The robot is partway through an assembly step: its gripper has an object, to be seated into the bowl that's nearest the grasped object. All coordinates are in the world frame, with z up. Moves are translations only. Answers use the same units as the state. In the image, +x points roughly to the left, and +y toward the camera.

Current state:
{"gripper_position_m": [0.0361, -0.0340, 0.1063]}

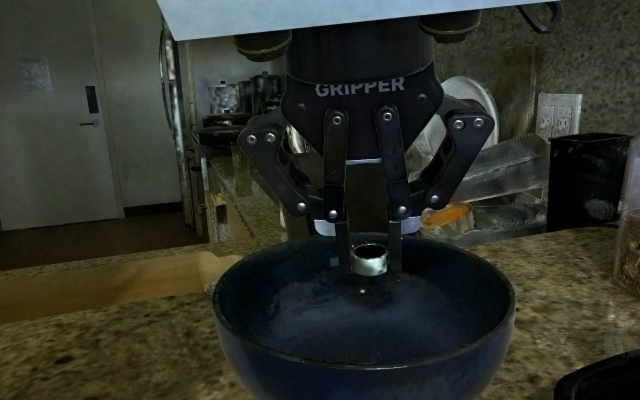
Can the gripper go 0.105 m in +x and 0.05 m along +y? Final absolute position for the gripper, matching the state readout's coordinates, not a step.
[0.1411, 0.0160, 0.1063]
